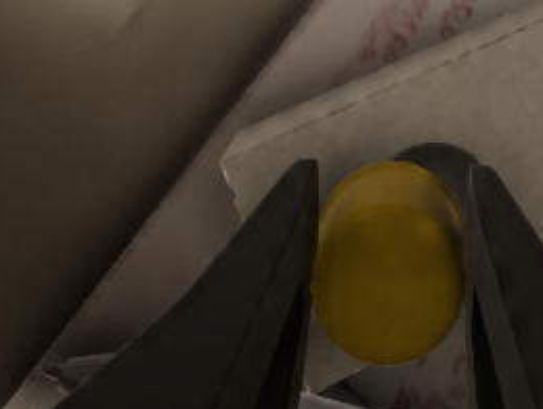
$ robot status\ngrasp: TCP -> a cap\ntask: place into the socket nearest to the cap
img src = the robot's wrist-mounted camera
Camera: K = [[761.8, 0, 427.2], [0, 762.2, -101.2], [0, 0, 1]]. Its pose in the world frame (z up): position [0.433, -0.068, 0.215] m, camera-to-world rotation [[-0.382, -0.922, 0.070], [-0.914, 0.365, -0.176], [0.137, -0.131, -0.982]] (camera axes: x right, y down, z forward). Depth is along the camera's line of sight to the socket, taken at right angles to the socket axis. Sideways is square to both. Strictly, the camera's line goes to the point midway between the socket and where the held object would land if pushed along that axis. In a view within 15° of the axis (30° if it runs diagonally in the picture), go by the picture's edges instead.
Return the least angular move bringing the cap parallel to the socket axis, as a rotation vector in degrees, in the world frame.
[6, -2, 0]
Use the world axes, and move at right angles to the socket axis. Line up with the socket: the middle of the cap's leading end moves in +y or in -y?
-y
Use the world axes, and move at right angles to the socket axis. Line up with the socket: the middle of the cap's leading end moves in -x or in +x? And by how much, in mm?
3.7 mm -x
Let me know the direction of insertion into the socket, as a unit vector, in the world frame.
[0.00, 0.00, -1.00]
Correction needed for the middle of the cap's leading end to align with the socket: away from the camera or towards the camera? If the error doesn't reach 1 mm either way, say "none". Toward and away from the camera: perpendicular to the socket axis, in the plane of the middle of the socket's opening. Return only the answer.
away
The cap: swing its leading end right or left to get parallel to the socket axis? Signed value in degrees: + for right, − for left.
-6
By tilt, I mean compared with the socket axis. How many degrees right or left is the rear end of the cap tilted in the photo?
6° left.
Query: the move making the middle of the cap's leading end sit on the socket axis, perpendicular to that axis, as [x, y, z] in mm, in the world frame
[-3.7, -7.2, 0.0]
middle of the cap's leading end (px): (391, 237)
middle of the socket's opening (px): (432, 214)
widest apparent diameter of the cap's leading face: 155 px
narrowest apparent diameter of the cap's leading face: 147 px
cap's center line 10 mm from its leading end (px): (390, 261)
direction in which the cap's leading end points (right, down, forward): [-0.02, 0.12, 0.99]
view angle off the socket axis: 17°
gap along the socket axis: 13.6 mm
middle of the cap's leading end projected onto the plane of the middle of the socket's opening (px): (384, 212)
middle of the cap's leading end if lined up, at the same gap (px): (445, 239)
